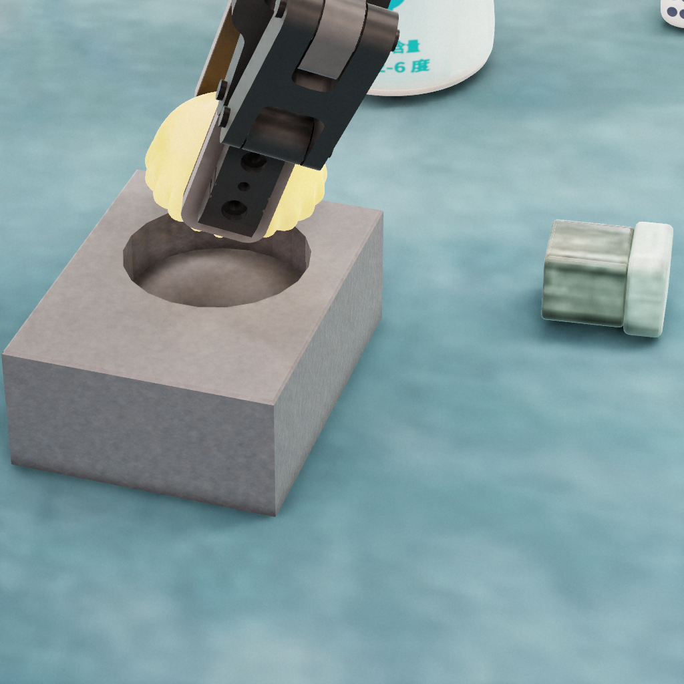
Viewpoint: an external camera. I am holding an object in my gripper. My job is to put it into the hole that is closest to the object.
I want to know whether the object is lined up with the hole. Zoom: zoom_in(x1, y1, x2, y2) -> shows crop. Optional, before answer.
zoom_in(0, 10, 390, 400)
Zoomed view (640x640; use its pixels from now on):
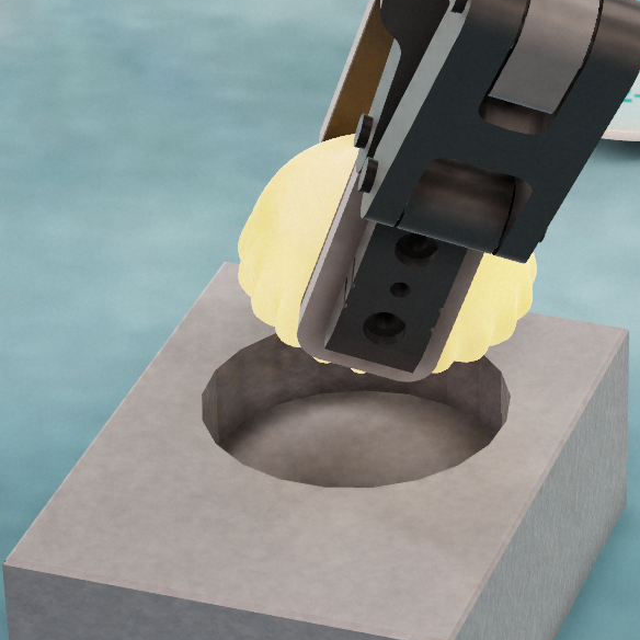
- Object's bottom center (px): [384, 291]
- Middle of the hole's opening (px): [355, 401]
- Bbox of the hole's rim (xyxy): [201, 320, 510, 487]
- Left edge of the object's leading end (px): [242, 284]
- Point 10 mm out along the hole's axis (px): [354, 347]
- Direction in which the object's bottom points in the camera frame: [-0.11, 0.73, 0.67]
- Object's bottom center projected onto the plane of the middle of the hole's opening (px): [386, 374]
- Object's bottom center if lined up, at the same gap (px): [353, 318]
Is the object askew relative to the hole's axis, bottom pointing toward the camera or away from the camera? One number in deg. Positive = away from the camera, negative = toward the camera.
+8
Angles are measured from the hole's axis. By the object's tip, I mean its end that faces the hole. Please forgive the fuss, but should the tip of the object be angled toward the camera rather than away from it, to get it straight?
Yes
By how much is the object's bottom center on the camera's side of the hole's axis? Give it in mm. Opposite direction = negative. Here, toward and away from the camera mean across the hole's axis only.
-7.8
